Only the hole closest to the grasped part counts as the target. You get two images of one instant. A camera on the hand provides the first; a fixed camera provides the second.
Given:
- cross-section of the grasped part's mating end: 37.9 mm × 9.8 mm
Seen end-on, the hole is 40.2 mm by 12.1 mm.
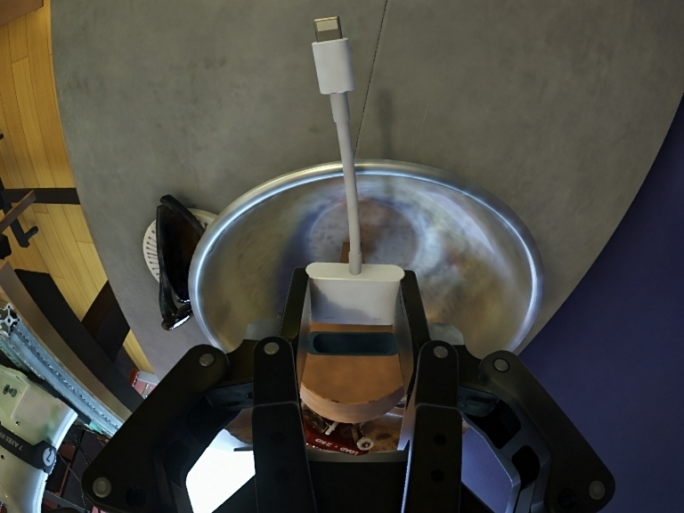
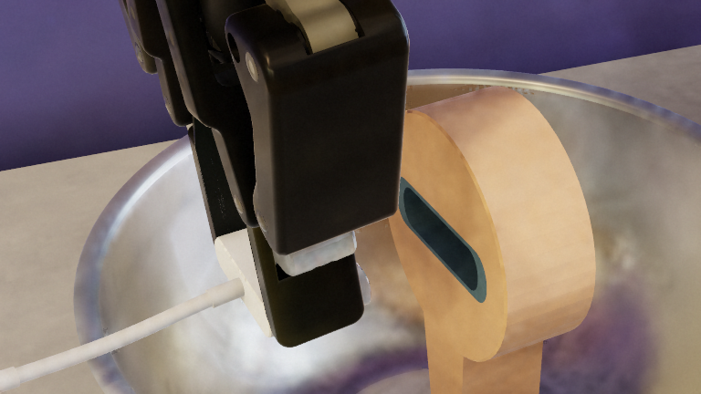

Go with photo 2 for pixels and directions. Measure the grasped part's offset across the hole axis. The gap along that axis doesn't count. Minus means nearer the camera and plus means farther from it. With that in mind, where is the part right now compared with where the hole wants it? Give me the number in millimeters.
-3 mm
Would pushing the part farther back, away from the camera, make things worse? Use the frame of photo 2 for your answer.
No
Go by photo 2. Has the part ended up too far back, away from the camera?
No
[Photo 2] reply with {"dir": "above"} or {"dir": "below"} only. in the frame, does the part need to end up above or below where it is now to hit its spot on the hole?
{"dir": "below"}
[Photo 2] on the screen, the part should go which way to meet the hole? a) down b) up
a
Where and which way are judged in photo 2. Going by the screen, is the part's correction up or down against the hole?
The correction is down on the screen.
